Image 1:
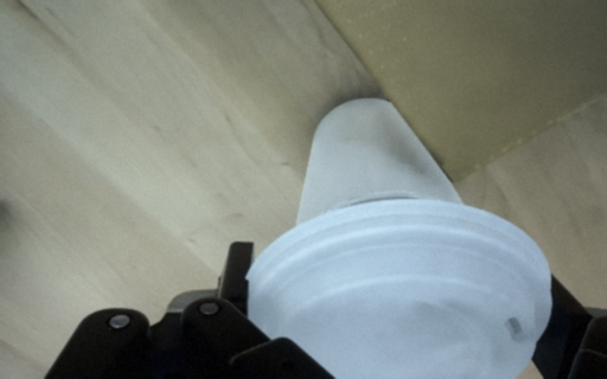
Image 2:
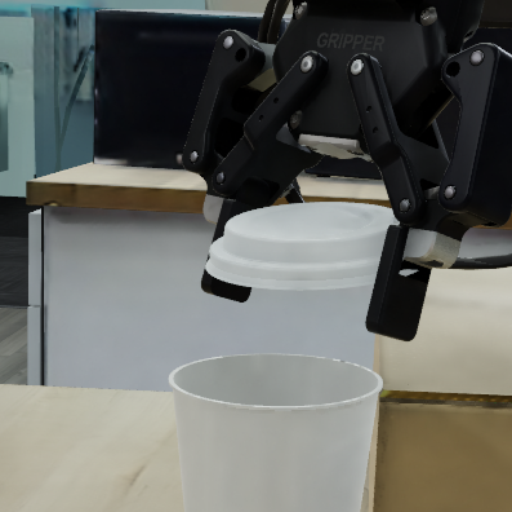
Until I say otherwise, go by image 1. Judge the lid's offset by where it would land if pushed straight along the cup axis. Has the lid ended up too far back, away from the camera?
No

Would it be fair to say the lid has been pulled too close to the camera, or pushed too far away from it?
pulled

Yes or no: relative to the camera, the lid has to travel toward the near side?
No

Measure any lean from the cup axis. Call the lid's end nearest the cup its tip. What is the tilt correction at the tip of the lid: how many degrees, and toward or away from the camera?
6° away from the camera

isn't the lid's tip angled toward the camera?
yes
